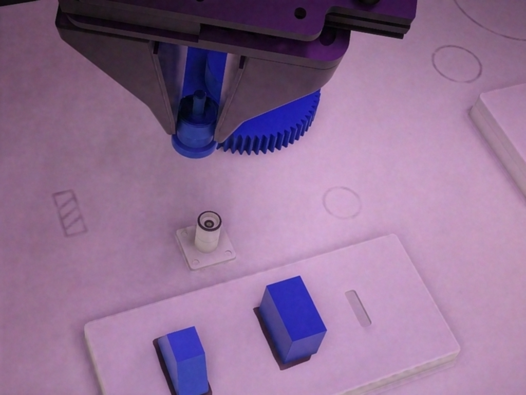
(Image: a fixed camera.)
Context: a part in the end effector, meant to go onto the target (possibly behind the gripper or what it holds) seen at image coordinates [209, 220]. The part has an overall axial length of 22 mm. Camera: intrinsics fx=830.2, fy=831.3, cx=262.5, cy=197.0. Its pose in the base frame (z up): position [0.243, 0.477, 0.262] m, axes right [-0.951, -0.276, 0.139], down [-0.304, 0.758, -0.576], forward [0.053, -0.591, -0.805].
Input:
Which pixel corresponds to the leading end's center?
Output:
(194, 141)
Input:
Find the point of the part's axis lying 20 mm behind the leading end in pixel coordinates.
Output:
(199, 99)
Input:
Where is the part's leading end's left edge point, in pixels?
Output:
(171, 138)
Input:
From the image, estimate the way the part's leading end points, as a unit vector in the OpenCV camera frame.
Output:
[-0.14, 0.58, 0.80]
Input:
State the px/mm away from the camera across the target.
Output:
2.4
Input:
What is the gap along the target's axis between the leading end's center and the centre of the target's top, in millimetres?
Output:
33.4 mm
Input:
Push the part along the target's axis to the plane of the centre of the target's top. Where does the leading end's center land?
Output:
(187, 201)
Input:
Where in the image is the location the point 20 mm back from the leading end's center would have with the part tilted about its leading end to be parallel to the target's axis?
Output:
(199, 99)
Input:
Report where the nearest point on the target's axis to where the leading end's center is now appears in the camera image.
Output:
(218, 161)
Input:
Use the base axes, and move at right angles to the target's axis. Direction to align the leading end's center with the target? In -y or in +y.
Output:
+y
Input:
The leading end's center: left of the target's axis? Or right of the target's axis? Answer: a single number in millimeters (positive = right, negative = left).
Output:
-8.5
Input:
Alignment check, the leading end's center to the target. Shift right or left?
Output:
Right
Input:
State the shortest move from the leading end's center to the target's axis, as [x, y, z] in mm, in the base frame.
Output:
[-9.7, 4.6, 0.0]
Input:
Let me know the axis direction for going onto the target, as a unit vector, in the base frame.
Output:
[0.00, 0.00, -1.00]
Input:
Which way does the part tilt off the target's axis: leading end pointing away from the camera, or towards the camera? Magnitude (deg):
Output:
0 degrees
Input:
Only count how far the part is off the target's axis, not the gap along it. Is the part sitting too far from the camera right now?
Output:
Yes
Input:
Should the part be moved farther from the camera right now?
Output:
No
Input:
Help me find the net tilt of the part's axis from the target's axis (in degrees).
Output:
0 degrees
